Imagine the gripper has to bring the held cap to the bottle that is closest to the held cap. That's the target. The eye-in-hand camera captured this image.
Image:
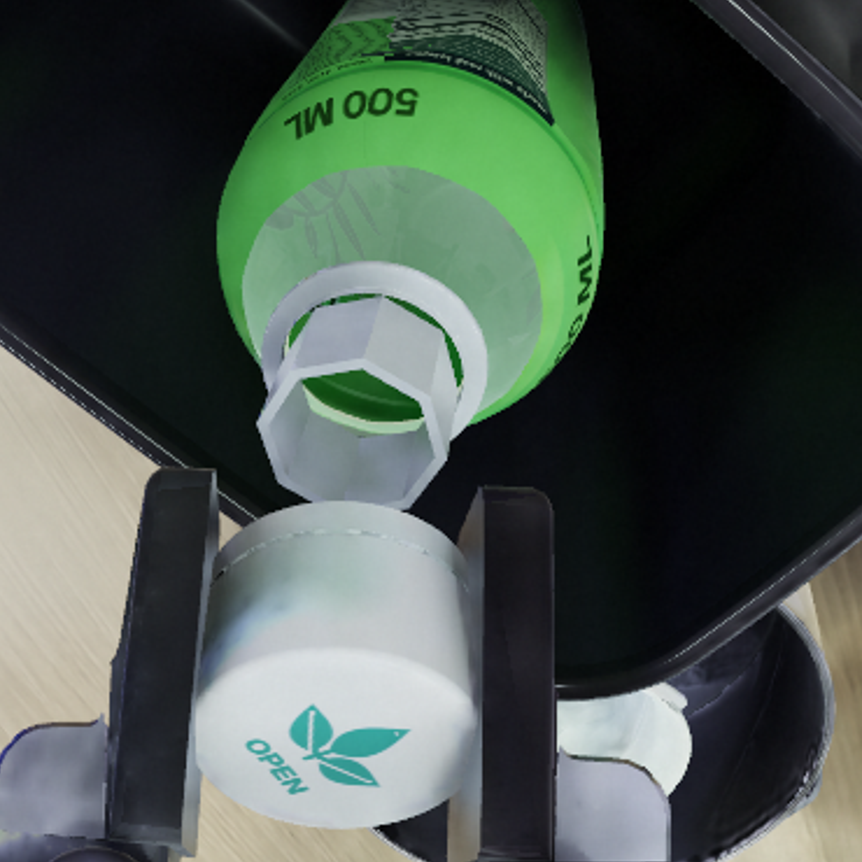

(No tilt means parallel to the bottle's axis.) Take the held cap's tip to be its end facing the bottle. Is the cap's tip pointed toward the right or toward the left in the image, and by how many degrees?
Toward the left, 9°
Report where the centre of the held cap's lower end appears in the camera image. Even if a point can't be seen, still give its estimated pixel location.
(340, 599)
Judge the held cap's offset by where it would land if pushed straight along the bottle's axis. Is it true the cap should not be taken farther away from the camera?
Yes
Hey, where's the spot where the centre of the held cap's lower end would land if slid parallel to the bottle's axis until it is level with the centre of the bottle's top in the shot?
(375, 462)
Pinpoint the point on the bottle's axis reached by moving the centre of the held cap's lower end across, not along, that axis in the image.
(311, 576)
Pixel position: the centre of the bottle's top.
(351, 441)
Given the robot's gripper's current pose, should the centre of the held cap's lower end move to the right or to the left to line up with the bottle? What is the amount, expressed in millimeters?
Left, 4 mm
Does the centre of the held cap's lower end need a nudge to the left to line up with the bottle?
Yes
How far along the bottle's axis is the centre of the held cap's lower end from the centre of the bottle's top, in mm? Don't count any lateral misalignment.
27 mm
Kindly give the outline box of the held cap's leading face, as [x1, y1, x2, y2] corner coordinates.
[205, 499, 474, 685]
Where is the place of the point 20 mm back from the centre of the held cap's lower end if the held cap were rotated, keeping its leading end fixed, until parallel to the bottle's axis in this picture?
(305, 730)
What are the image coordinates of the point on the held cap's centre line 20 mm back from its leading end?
(336, 745)
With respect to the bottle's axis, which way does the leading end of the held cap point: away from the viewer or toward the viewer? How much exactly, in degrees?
Toward, 4°
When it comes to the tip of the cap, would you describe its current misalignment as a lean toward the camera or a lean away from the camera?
Toward
